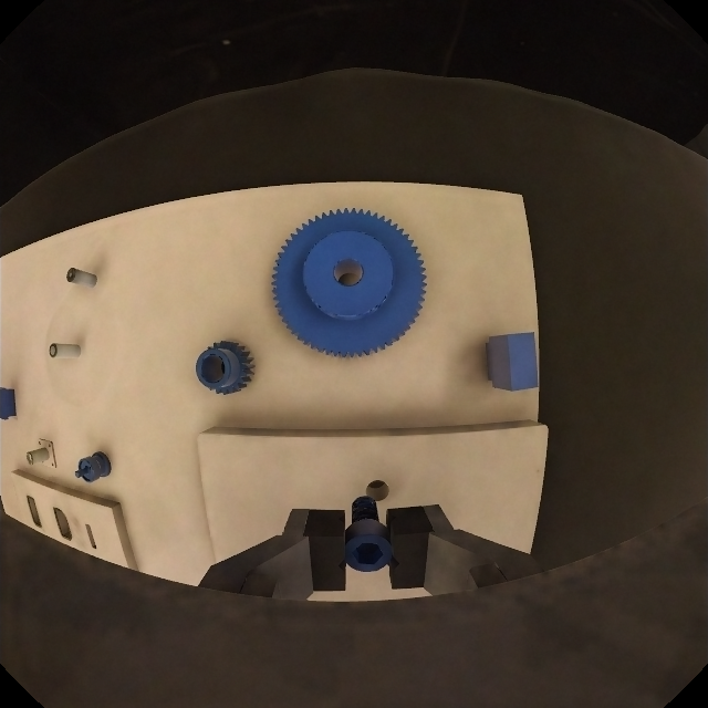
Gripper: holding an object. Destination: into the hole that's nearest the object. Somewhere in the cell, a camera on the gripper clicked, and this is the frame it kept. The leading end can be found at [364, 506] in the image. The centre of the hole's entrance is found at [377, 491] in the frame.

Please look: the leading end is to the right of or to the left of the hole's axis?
left
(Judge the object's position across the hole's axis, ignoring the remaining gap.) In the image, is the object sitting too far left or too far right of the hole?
Left
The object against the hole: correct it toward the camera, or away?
away
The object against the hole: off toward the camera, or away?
toward the camera
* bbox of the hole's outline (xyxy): [366, 480, 388, 500]
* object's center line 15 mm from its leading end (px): [365, 528]
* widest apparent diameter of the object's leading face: 25 px
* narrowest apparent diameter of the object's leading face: 21 px
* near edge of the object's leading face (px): [362, 495]
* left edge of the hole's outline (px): [366, 492]
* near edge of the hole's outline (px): [376, 480]
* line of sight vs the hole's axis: 24 degrees
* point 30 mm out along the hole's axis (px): [383, 527]
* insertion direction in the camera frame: [0.00, 0.01, 1.00]
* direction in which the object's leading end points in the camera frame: [0.00, 0.00, 1.00]
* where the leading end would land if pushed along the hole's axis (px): [362, 481]
